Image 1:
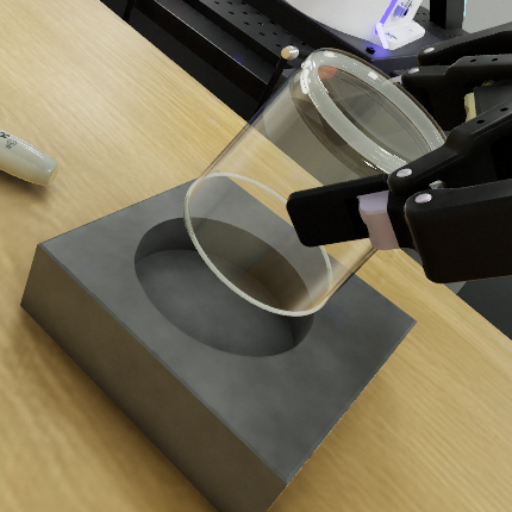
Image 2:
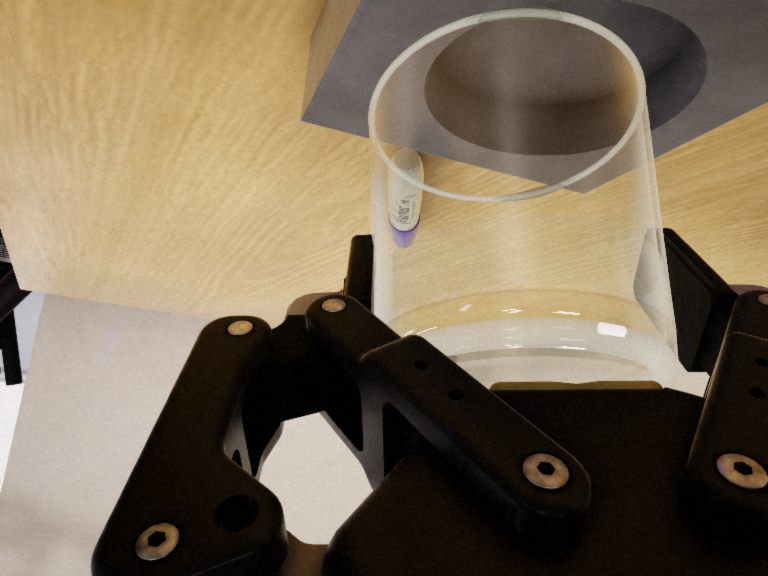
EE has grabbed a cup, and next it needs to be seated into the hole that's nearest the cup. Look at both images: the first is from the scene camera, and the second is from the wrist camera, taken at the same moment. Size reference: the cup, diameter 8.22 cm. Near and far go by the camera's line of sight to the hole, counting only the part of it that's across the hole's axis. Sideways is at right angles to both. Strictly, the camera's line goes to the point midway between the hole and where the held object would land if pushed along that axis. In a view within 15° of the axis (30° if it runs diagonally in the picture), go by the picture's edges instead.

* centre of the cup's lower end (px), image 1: (258, 241)
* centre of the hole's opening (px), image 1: (226, 280)
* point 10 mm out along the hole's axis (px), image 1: (234, 264)
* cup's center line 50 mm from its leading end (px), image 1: (325, 171)
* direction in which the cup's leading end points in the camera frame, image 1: [-0.50, 0.65, 0.57]
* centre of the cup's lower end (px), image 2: (502, 119)
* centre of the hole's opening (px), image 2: (557, 94)
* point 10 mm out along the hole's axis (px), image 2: (557, 122)
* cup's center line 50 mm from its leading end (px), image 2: (511, 262)
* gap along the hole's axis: 14.1 mm
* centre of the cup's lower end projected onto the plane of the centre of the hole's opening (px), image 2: (503, 79)
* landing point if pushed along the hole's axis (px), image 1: (247, 263)

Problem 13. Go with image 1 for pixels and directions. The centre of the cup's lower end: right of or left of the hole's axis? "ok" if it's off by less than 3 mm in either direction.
right

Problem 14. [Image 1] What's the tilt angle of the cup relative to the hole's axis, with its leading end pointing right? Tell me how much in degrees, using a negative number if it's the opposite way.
-12

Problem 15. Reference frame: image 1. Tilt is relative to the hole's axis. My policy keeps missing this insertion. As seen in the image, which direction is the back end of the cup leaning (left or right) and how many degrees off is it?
Right, 12 degrees

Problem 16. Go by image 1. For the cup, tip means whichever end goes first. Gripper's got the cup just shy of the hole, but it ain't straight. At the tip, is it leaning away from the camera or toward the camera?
Away

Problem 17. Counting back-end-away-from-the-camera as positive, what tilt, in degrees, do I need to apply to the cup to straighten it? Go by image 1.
2 degrees

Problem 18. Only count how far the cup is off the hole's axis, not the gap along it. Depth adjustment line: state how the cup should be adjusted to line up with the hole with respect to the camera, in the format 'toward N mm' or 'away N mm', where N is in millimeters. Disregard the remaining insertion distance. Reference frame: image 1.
toward 19.0 mm

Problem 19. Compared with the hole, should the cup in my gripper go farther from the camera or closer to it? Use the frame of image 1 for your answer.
It should go closer to the camera.
